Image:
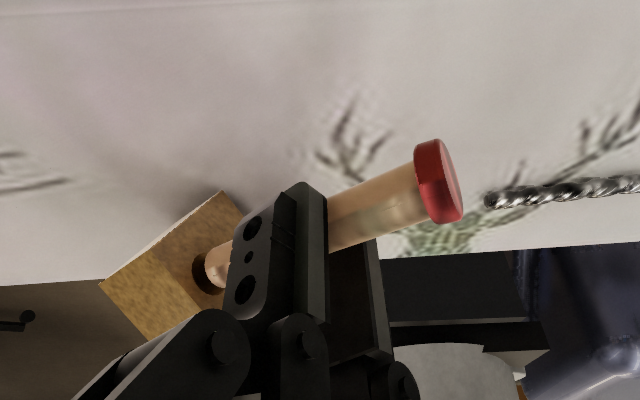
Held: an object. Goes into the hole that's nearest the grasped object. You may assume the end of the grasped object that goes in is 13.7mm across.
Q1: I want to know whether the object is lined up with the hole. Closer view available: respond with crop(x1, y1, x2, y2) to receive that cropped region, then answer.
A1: crop(160, 230, 260, 330)
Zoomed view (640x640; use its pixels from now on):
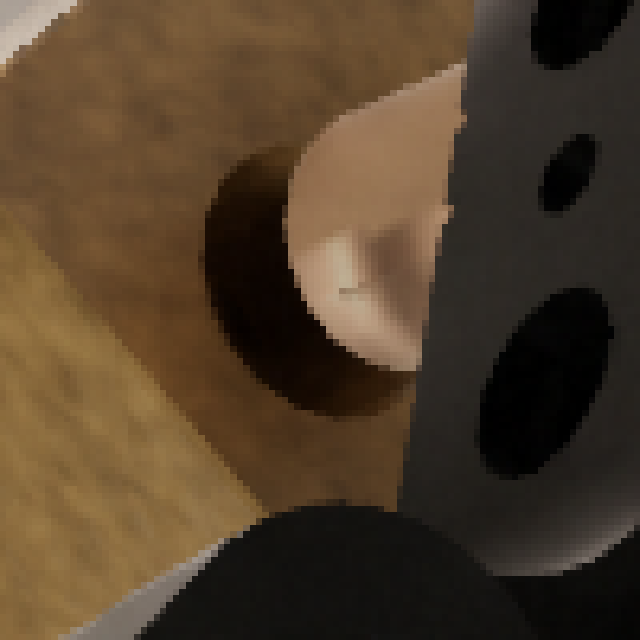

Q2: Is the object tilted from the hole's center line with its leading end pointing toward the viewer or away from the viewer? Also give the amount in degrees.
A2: away, 6°

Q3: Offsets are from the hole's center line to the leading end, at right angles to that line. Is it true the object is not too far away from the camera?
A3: Yes

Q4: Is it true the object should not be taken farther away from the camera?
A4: No

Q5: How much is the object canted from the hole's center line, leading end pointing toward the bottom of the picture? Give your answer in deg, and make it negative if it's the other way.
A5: -5

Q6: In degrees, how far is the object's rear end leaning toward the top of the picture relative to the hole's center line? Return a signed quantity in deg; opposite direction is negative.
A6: -5

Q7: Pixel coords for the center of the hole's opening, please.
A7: (325, 278)

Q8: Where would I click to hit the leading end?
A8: (393, 240)

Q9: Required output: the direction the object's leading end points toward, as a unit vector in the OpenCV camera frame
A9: [-0.73, 0.32, 0.60]

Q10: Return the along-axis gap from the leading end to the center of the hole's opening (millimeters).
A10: 6.6 mm

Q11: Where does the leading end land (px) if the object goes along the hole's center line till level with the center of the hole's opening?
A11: (314, 285)

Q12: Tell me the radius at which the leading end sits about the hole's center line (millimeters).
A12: 0.9 mm
